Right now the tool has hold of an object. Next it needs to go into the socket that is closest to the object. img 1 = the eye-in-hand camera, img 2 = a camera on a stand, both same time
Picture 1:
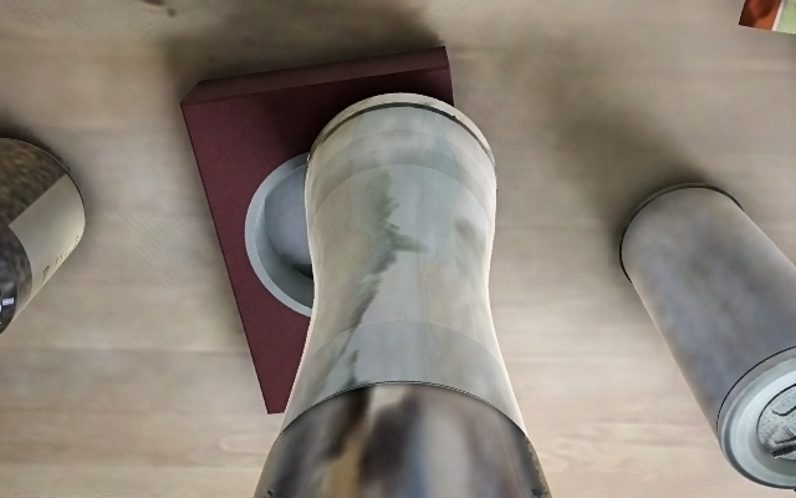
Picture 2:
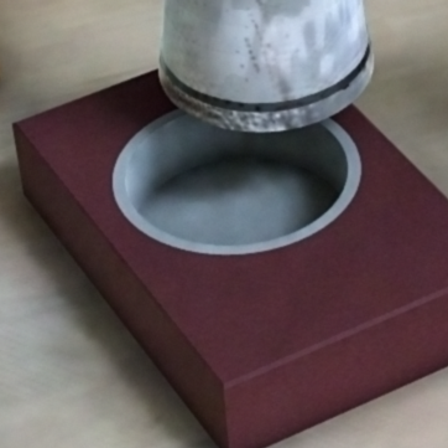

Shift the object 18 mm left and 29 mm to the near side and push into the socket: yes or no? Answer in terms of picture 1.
No. That move goes the wrong way. Shift the object 18 mm left and 29 mm to the far side. Then guide it straight in.
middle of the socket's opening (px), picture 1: (343, 240)
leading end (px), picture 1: (400, 185)
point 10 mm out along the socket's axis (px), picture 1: (342, 253)
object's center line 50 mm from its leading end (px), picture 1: (401, 261)
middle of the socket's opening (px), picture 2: (236, 172)
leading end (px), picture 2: (266, 65)
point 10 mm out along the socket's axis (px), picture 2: (234, 144)
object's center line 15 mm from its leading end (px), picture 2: (263, 23)
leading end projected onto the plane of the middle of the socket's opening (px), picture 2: (268, 101)
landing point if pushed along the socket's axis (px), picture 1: (400, 170)
